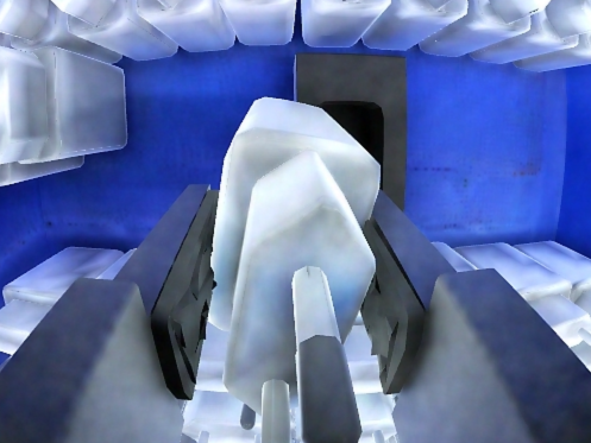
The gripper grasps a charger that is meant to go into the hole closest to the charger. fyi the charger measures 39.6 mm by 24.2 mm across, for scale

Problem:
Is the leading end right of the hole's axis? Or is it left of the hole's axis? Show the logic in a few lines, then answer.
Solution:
Leading end at [280, 163], hole at [349, 158]
Gap along the axis ≈ 13.0 mm
Pushed straight in, it lands at [280, 160]
Its miss has a component of 69.1 px left
Scale that way ≈ 2.87 px/mm
Offset = 69.1 / 2.87 = 24.1 mm
Answer: left

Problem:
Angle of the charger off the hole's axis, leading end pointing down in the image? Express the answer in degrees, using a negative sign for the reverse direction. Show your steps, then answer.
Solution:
Leading end at [280, 163]
50 mm back along its center line: [284, 244]
If it were straight, that would be at [277, 194]
The difference has a component of 51.1 px down in the image
At about 5.69 px/mm, that's 51.1 / 5.69 = 9.0 mm
Its back end leans asin(9.0 / 50) = 10° that way, so its leading end points up in the image
Answer: -10

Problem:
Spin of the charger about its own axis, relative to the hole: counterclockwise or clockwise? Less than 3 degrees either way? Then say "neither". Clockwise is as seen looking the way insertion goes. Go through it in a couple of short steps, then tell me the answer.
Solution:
Across its leading end, its midline runs from [241, 156] to [318, 171]
Matched to the hole, that would run from [241, 164] to [319, 163]
So it's rolled about 12° clockwise
Answer: clockwise

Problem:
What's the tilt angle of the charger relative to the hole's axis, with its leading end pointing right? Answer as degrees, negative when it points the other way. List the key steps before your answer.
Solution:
Leading end at [280, 163]
50 mm back along its center line: [284, 244]
If it were straight, that would be at [277, 194]
The difference has a component of 7.5 px right
At about 5.91 px/mm, that's 7.5 / 5.91 = 1.3 mm
Its back end leans asin(1.3 / 50) = 1° that way, so its leading end points left
Answer: -1

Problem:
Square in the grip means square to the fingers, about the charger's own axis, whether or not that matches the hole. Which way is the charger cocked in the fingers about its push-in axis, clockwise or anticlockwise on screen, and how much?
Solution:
clockwise, 12°

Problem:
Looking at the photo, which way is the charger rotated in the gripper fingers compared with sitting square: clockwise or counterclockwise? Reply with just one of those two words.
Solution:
clockwise

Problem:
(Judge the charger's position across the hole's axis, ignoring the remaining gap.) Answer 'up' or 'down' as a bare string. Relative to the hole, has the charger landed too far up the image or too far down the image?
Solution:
down

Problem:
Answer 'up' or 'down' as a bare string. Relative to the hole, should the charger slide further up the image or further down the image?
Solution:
up

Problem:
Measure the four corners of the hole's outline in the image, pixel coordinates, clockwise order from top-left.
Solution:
[313, 100], [383, 101], [381, 213], [314, 214]

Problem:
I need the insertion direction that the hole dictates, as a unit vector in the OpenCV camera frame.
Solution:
[0.01, -0.18, 0.98]

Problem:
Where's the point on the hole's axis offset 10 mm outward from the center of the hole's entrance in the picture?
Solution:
[355, 160]

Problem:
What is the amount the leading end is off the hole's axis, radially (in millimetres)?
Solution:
24.1 mm

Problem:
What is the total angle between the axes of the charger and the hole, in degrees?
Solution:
10 degrees
